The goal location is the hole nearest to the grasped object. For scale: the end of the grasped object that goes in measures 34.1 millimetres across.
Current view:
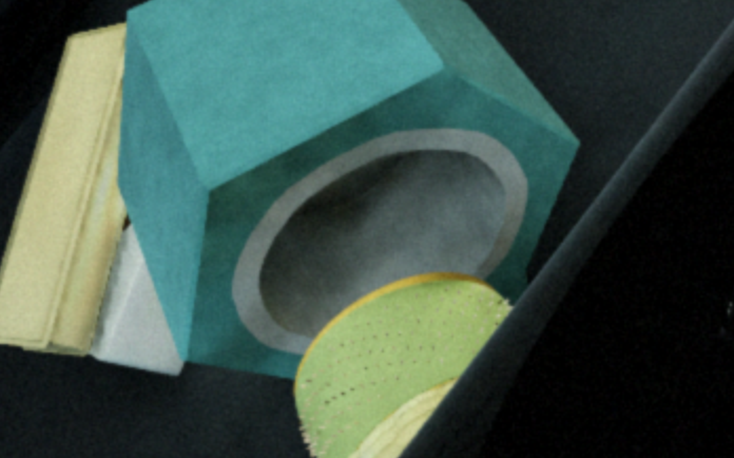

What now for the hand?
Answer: Swing the grasped object's rear end 5° farther from the camera, pivoting on its leading end. Shift the grasped object 4.6 mm right and 11.3 mm farther from the camera. Then slide it straight in.
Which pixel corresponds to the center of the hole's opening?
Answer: [388, 250]
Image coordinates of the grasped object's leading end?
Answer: [403, 355]
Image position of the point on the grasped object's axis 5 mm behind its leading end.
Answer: [421, 389]
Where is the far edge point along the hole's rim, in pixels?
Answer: [422, 314]
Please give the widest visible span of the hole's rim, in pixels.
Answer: 267
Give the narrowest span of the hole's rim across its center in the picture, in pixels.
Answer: 159
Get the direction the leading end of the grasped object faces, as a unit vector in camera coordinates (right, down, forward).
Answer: [-0.44, -0.61, 0.66]
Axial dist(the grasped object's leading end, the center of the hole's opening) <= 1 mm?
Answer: no
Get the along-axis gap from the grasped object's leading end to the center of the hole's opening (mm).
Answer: 21.7
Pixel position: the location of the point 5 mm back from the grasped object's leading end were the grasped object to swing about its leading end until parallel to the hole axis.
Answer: [422, 391]
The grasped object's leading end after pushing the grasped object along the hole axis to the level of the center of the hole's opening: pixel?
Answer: [329, 219]
